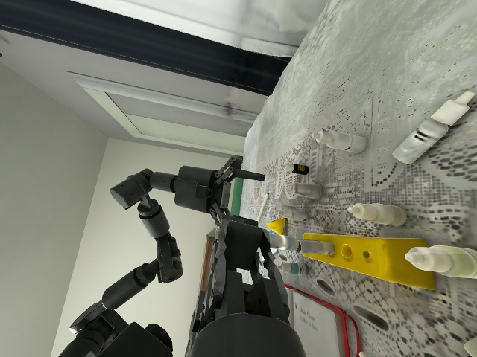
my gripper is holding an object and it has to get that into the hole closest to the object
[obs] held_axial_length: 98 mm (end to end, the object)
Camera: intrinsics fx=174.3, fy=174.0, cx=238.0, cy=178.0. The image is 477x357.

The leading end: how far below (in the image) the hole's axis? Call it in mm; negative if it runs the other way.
-2.8
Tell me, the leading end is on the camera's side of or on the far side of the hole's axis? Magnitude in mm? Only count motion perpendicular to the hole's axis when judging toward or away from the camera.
far side, 3.0 mm
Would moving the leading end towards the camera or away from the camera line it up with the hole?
towards
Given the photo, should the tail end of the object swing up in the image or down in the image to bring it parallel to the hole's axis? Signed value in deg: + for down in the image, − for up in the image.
1
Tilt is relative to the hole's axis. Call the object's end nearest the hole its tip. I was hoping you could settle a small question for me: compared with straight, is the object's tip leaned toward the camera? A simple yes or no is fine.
No
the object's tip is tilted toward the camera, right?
no
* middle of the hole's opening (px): (346, 250)
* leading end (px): (295, 243)
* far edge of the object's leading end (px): (292, 243)
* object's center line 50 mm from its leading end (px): (258, 239)
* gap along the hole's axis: 66.2 mm
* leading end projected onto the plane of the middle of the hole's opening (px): (343, 248)
